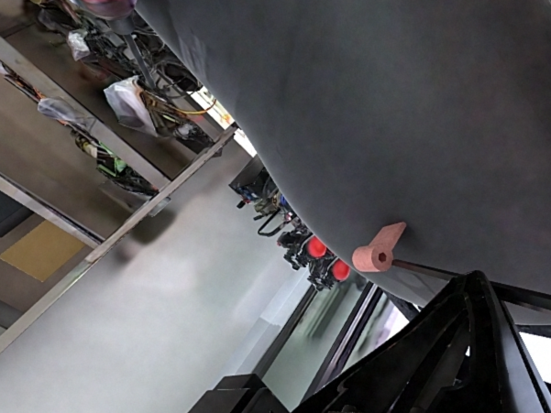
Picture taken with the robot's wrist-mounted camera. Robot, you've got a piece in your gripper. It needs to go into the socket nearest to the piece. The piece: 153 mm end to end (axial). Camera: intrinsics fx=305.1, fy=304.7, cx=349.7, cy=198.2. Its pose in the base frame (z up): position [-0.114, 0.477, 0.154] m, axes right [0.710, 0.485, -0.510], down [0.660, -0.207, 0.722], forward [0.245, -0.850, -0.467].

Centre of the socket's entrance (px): (382, 257)
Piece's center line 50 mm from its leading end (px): (439, 275)
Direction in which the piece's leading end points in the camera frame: [-0.27, 0.09, 0.96]
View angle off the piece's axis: 25°
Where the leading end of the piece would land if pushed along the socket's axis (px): (393, 263)

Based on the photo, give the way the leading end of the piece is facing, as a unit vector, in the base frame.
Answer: [0.10, -0.96, -0.24]

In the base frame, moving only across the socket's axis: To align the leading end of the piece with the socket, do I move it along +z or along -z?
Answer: +z

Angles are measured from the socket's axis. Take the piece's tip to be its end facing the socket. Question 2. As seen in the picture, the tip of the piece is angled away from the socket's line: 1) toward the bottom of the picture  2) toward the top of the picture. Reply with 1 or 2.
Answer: 2

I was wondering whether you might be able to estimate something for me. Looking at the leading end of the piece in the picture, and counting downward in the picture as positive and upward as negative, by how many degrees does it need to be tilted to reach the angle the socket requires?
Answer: +7°

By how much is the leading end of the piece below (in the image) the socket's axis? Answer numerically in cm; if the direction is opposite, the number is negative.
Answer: 0.41

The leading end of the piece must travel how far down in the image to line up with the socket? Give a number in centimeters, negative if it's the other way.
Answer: -0.41

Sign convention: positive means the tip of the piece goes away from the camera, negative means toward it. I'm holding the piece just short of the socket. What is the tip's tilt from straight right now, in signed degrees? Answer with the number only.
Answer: 14

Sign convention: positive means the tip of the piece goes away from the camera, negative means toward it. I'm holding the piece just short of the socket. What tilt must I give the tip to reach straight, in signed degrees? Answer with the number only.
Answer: -14

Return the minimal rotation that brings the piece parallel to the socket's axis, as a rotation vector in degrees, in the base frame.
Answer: [-14, 0, -6]

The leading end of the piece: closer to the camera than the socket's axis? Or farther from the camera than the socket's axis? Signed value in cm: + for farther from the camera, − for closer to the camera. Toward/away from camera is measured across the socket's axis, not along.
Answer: 0.81

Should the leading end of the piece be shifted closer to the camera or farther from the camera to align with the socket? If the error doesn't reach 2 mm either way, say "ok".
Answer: Closer

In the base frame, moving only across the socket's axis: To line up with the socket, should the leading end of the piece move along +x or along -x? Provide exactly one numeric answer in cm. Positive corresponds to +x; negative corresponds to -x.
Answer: -0.89
